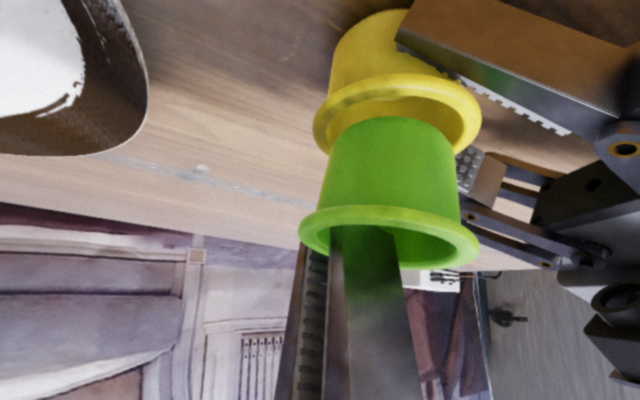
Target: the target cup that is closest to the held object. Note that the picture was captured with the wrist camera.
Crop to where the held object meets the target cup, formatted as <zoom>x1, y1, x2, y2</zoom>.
<zoom>280, 20, 540, 280</zoom>
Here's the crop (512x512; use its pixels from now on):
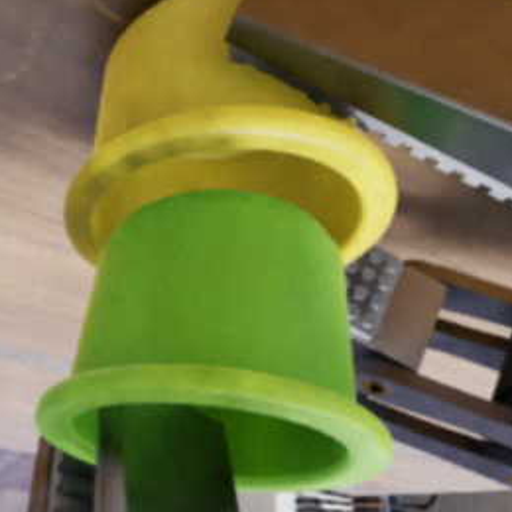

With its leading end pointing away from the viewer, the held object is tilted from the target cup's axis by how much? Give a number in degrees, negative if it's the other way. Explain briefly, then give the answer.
If it were straight, the held object would be seen about 62° from end-on
It's seen about 56° from end-on
Its rear end leans 62 - 56 = 6° toward the viewer, so its leading end points away from the viewer
=> +6

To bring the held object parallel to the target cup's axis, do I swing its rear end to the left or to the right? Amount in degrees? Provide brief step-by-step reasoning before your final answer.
Leading end at (216, 258)
30 mm back along its center line: (202, 425)
If it were straight, that would be at (217, 431)
The difference has a component of 14.2 px to the left
At about 6.7 px/mm, that's 14.2 / 6.7 = 2.1 mm
Its rear end leans asin(2.1 / 30) = 4° that way, so its leading end points to the right
=> 4 degrees right
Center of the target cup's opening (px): (219, 235)
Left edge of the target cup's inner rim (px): (91, 242)
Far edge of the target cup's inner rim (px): (219, 291)
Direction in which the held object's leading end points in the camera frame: [0.16, -0.91, 0.39]
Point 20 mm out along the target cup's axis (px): (220, 343)
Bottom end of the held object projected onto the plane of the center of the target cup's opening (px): (216, 234)
